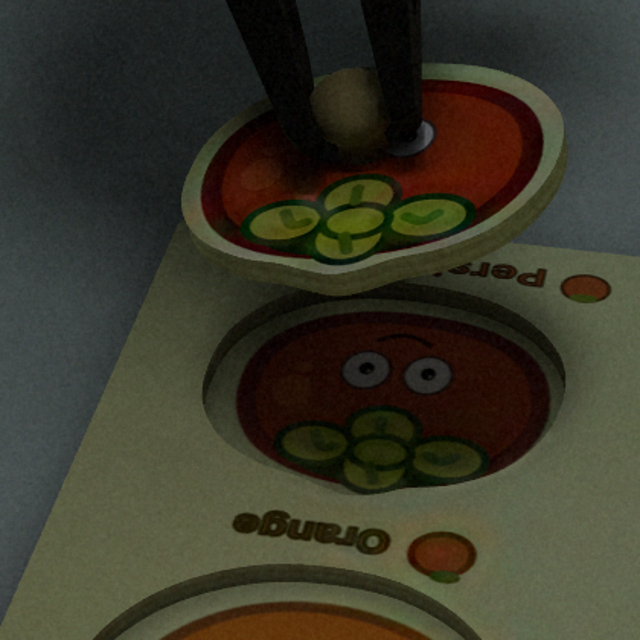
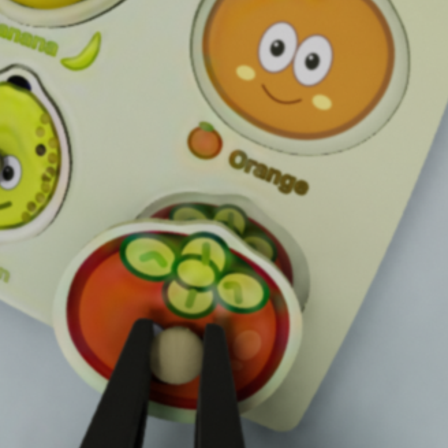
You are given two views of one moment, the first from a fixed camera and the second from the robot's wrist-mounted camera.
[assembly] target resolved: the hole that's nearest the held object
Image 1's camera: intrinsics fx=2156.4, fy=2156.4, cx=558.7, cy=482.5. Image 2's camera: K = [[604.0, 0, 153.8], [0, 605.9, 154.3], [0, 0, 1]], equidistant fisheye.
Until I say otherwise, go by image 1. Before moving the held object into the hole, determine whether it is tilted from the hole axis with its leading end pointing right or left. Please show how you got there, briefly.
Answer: Leading end at (377, 183)
10 mm back along its center line: (361, 124)
If it were straight, that would be at (374, 123)
The difference has a component of 13.6 px left
At about 7.39 px/mm, that's 13.6 / 7.39 = 1.8 mm
Its tail end leans asin(1.8 / 10) = 10° that way, so its leading end points right
Answer: right

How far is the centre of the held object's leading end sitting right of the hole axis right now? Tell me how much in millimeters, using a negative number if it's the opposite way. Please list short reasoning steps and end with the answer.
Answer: Leading end at (377, 183), hole at (384, 380)
Gap along the axis ≈ 38.7 mm
Pushed straight in, it lands at (386, 389)
Its miss has a component of 1.7 px right
Scale that way ≈ 6.6 px/mm
Offset = 1.7 / 6.6 = 0.3 mm
Answer: +0.3

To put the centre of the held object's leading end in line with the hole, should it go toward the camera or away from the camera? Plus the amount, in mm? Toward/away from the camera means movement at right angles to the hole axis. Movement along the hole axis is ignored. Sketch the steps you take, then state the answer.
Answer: Image 1: leading end at (377, 183), hole at (384, 380)
Image 2: leading end at (177, 320), hole at (210, 278)
Let g be the gap along the axis, d the offset away from image 1's camera, and s the offset to the right in image 1
s ≈ 0.3 mm
In image 1 it looks 27.4 mm out along the axis: 0.74 g + 0.67 d = 27.4
In image 2 it looks 11.7 mm out along the axis: 0.35 g + 0.86 d + 0.37 s = 11.7
Solving: g = 39.3 mm, d = -2.5 mm
Answer: away, 2.5 mm

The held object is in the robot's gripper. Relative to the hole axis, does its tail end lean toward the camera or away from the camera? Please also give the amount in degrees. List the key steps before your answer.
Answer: Leading end at (377, 183)
10 mm back along its center line: (361, 124)
If it were straight, that would be at (374, 123)
The difference has a component of 0.8 px away from the camera
At about 4.32 px/mm, that's 0.8 / 4.32 = 0.2 mm
Its tail end leans asin(0.2 / 10) = 1° that way, so its leading end points toward the camera
Answer: away, 1°
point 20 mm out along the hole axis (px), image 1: (380, 278)
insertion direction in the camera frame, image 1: [-0.02, 0.71, 0.70]
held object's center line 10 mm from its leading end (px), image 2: (173, 340)
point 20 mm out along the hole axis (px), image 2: (195, 302)
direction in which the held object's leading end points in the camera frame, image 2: [0.10, -0.14, 0.99]
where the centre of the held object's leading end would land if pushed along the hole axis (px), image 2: (211, 271)

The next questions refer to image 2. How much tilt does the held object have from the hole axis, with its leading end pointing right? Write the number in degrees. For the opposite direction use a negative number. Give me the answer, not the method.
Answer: -10
